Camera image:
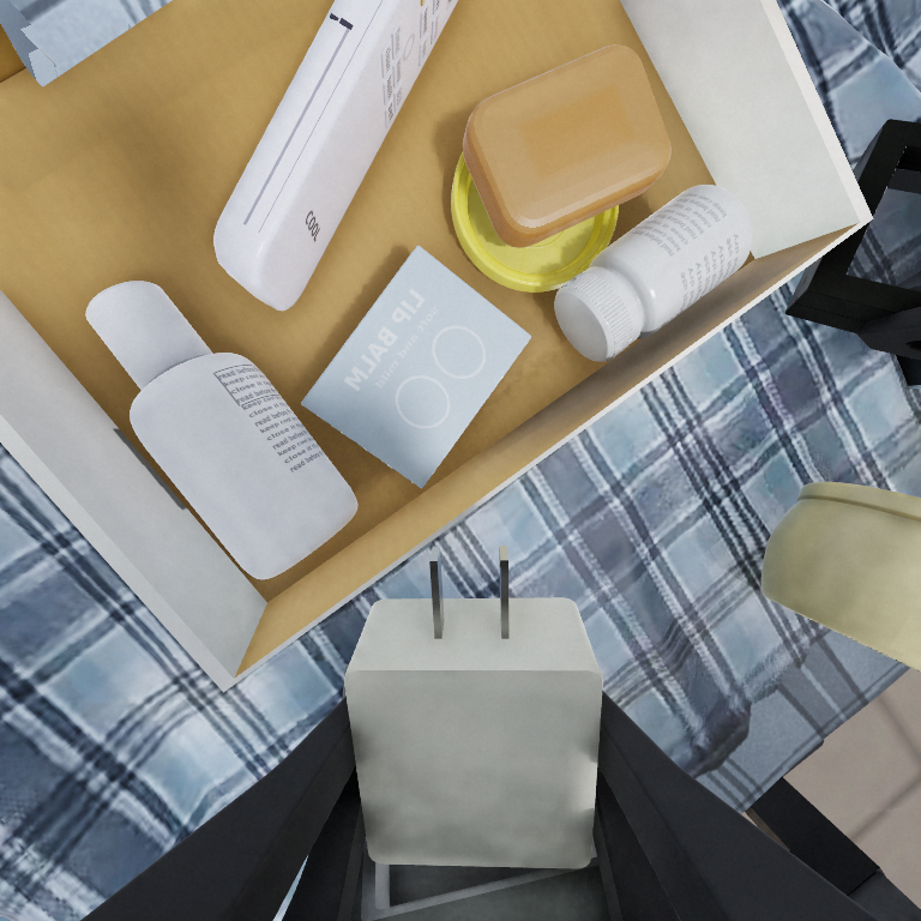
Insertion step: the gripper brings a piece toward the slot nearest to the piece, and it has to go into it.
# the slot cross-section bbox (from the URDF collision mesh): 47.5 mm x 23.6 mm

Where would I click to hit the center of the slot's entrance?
(480, 816)
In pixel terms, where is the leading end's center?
(478, 812)
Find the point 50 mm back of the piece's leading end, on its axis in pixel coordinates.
(471, 625)
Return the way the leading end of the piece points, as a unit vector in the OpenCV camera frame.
[0.04, 0.96, 0.28]
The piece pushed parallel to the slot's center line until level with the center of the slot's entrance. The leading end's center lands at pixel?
(479, 818)
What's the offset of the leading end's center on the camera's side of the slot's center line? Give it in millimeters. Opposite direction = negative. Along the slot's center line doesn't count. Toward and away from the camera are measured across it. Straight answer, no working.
0
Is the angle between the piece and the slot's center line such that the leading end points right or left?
Left
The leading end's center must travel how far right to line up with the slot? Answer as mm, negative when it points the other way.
0
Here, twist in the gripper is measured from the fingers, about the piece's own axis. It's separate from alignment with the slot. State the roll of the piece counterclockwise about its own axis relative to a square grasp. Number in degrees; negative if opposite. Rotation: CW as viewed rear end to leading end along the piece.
-1
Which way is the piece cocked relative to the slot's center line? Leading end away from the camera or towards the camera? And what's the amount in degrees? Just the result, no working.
Towards, 8°
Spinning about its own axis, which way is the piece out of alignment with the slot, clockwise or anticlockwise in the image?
It's out clockwise.
